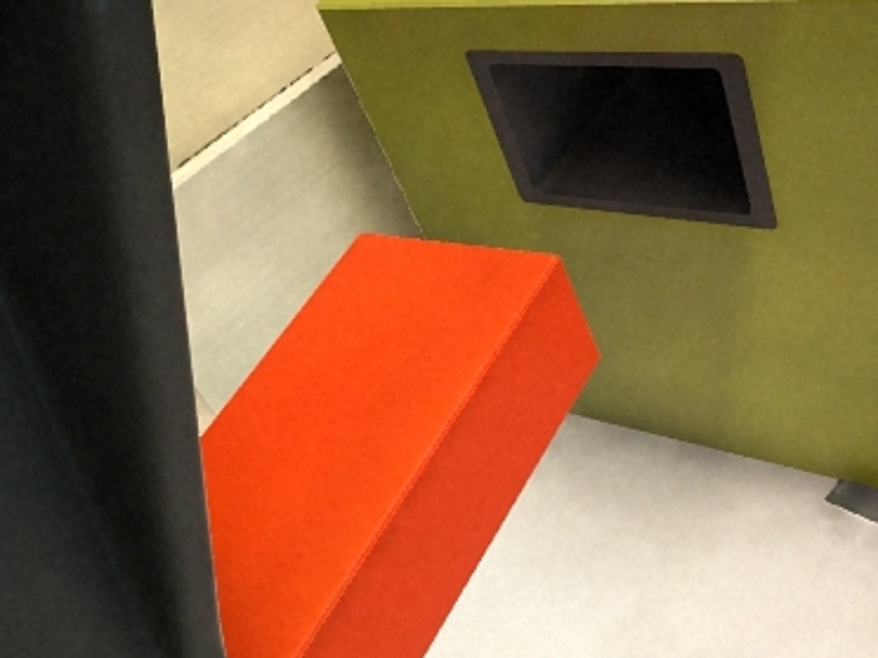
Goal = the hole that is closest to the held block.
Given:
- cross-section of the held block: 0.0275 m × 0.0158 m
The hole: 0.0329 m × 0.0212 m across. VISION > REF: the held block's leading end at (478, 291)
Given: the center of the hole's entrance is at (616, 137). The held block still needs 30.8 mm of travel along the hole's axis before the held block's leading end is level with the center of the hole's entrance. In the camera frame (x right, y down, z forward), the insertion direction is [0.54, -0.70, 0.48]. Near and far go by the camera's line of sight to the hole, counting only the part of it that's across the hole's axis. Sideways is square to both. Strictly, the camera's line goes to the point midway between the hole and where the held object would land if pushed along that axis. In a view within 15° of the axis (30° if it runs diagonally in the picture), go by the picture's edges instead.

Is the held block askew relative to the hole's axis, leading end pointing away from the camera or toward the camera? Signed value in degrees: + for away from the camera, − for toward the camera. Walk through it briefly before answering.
If it were straight, the held block would be seen about 58° from end-on
It's seen about 58° from end-on
Its back end leans 58 - 58 = 0°
Answer: 0
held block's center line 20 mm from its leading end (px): (387, 425)
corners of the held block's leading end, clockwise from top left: (359, 229), (562, 252), (604, 356), (411, 323)
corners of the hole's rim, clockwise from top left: (486, 63), (719, 68), (752, 215), (535, 193)
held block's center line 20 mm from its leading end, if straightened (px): (378, 419)
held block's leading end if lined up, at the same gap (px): (489, 301)
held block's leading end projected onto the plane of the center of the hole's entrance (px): (607, 128)
